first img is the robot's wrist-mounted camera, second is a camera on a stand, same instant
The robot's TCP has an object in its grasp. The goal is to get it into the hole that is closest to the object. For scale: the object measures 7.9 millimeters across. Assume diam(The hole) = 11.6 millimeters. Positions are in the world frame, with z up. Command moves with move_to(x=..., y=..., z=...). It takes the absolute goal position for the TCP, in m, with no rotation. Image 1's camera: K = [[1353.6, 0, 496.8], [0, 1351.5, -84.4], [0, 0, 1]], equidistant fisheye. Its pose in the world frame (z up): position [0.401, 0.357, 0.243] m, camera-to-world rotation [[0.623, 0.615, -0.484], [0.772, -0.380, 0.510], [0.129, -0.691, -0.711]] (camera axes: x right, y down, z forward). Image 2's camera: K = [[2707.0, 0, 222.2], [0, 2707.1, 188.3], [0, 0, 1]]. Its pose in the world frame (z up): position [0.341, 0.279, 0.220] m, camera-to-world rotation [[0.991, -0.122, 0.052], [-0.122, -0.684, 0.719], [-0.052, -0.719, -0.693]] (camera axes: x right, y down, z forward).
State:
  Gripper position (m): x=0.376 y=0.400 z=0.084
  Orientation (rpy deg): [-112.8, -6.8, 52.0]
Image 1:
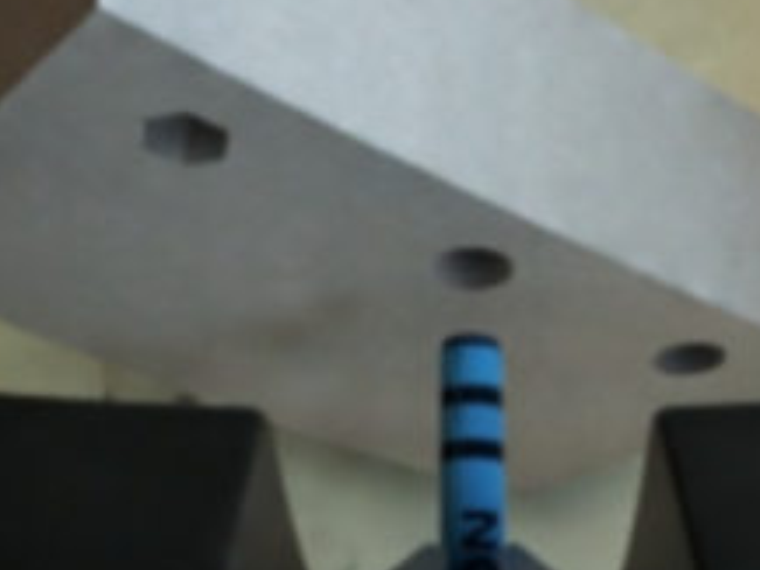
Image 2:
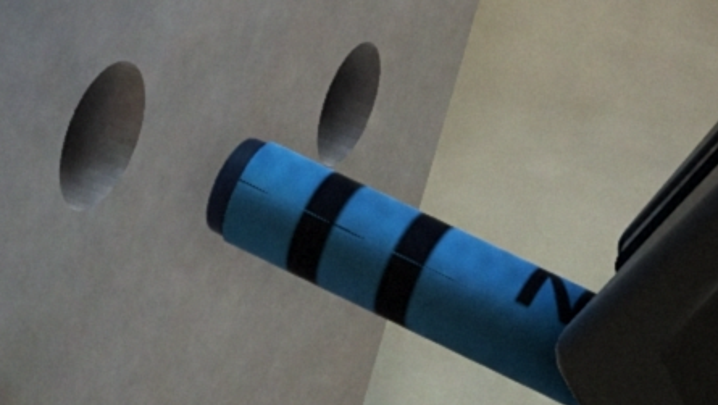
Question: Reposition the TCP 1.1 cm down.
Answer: move_to(x=0.376, y=0.400, z=0.073)

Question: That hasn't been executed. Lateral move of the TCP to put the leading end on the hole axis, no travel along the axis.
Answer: move_to(x=0.376, y=0.400, z=0.084)

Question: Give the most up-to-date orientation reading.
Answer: [-112.8, -6.8, 52.0]
